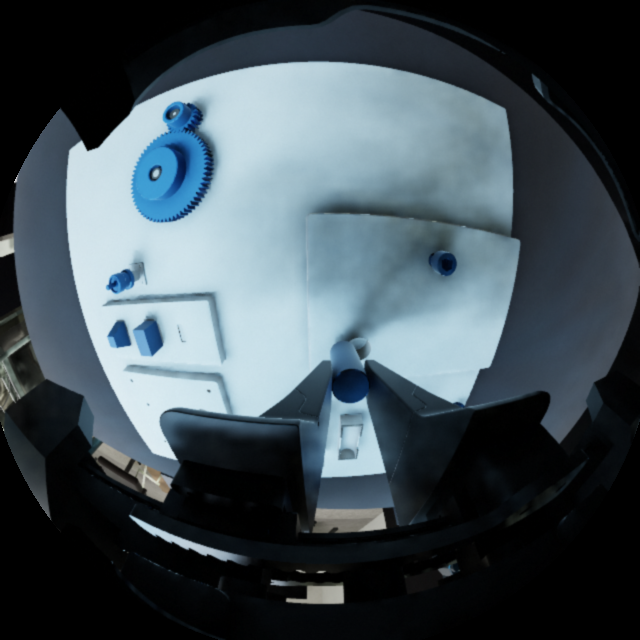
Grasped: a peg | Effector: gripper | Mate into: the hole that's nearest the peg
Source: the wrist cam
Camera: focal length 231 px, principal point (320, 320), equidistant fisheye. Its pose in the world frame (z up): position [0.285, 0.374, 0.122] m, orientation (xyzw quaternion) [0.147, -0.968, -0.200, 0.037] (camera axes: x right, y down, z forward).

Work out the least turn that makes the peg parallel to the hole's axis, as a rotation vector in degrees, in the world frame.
[-14, -7, 0]

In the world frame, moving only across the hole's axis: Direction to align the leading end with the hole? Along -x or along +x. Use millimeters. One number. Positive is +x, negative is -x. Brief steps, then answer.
Move right ≈ 9.7 mm, along [-0.84, -0.54, 0.00]
Move farther from the camera ≈ 2.9 mm, along [-0.54, 0.84, 0.00]
x: 9.7 × -0.84 + 2.9 × -0.54 = -9.7 mm
=> -9.7

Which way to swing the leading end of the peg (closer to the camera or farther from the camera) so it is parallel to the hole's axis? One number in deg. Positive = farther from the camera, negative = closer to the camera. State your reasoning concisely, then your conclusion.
Leading end at (342, 353)
30 mm back along its center line: (347, 370)
If it were straight, that would be at (348, 384)
The difference has a component of 12.2 px closer to the camera
At about 1.56 px/mm, that's 12.2 / 1.56 = 7.8 mm
Its rear end leans asin(7.8 / 30) = 15° that way, so its leading end points farther from the camera
=> -15

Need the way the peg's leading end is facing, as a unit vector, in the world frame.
[-0.11, 0.24, -0.97]

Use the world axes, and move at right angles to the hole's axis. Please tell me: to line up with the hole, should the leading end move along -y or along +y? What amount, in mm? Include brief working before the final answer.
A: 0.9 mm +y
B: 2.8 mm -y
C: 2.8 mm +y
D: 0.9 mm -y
Move right ≈ 9.7 mm, along [-0.84, -0.54, 0.00]
Move farther from the camera ≈ 2.9 mm, along [-0.54, 0.84, 0.00]
y: 9.7 × -0.54 + 2.9 × 0.84 = -2.8 mm
=> B

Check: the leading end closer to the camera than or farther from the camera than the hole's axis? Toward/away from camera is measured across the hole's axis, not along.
Closer
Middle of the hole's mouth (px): (358, 349)
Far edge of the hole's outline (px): (360, 360)
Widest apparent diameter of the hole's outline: 26 px
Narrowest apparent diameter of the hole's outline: 22 px
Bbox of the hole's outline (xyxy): [345, 338, 371, 360]
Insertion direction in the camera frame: [-0.01, -0.40, 0.92]
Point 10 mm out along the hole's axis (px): (360, 358)
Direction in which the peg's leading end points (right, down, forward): [0.03, -0.15, 0.99]
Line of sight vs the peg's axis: 17 degrees
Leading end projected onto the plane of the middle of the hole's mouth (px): (342, 349)
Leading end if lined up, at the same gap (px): (359, 353)
